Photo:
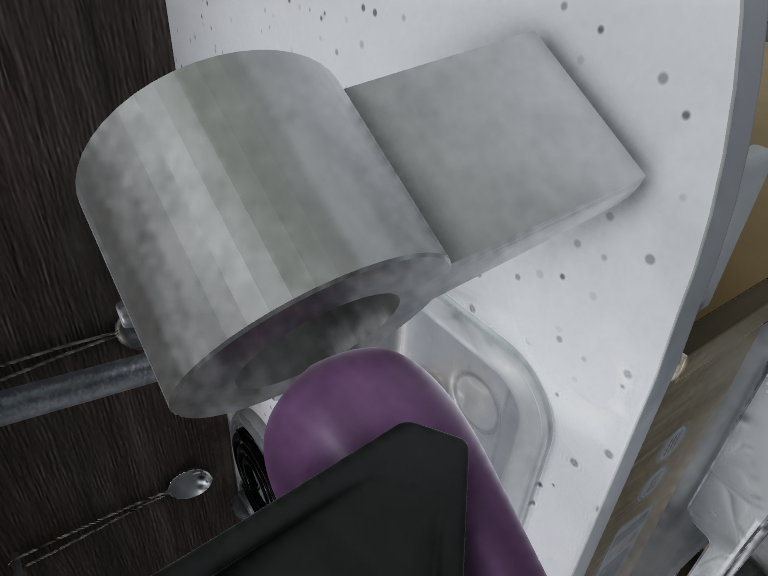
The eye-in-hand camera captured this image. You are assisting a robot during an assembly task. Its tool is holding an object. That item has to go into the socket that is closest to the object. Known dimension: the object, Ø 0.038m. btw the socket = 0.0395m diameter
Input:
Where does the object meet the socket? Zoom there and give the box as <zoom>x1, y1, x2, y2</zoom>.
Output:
<zoom>20, 130, 460, 570</zoom>
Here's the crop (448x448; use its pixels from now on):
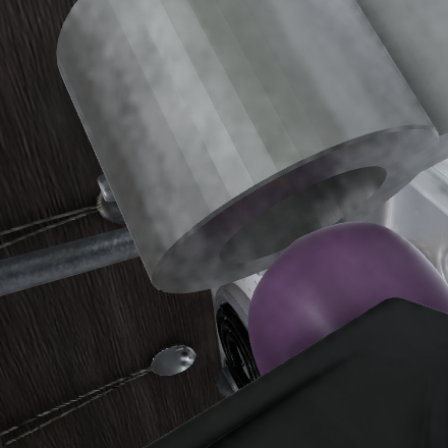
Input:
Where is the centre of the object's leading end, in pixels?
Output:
(298, 238)
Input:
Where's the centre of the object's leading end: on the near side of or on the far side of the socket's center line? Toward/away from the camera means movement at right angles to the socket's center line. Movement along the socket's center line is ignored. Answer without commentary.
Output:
near side
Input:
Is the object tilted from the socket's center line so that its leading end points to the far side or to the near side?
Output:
near side
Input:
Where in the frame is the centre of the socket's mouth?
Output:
(306, 217)
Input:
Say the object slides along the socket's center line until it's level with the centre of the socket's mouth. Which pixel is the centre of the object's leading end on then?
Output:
(285, 214)
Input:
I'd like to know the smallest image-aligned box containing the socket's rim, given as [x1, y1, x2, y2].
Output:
[219, 166, 386, 263]
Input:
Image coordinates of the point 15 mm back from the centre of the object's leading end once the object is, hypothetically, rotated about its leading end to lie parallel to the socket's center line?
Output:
(333, 307)
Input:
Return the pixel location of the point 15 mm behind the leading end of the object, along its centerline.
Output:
(339, 304)
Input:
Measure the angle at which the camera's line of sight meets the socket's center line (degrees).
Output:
76°
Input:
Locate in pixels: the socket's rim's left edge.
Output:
(221, 261)
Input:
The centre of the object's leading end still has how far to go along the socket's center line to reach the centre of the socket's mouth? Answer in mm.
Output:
5.4 mm
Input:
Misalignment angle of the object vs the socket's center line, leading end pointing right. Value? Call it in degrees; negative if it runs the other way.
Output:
-5
